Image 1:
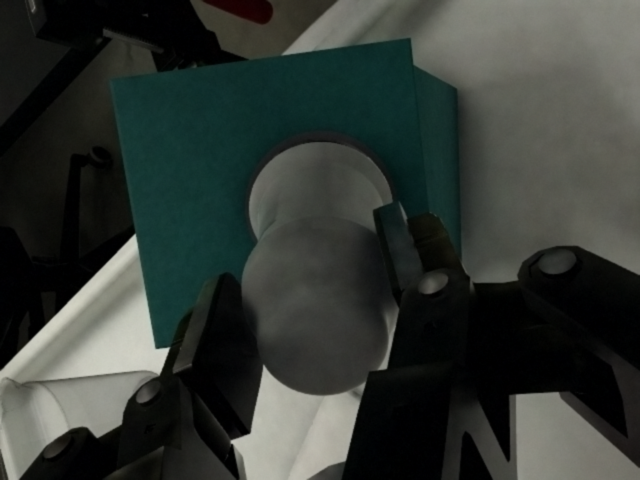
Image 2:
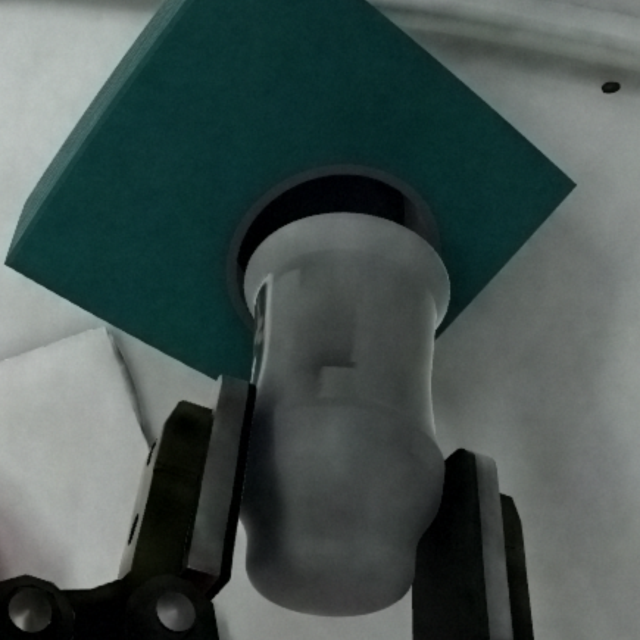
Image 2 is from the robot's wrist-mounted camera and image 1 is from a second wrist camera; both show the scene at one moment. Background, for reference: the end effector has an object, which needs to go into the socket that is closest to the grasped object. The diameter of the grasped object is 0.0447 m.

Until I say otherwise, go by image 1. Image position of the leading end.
(320, 209)

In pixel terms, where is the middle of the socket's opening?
(320, 207)

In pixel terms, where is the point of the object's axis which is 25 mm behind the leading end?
(321, 247)

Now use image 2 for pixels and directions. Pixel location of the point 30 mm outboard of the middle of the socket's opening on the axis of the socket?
(366, 339)

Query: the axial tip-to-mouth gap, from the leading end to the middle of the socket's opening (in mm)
10

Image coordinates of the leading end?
(347, 288)

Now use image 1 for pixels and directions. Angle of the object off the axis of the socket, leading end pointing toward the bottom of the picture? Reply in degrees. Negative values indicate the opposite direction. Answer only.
-21

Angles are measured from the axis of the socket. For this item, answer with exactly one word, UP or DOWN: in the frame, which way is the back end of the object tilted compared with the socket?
DOWN

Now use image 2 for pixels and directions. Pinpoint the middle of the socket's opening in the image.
(336, 267)

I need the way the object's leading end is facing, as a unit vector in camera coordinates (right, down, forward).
[0.03, -0.70, 0.72]

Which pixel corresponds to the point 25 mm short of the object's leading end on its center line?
(341, 379)

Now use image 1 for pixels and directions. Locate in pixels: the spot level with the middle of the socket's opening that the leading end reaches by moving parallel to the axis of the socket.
(321, 206)

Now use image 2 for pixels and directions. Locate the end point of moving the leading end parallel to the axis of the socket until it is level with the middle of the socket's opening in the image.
(337, 266)

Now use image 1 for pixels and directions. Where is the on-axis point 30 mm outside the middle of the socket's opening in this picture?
(319, 215)

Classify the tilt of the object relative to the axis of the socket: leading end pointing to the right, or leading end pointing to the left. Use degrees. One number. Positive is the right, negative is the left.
-1

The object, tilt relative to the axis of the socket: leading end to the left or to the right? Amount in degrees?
1 degree left

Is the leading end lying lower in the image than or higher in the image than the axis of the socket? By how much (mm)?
0 mm
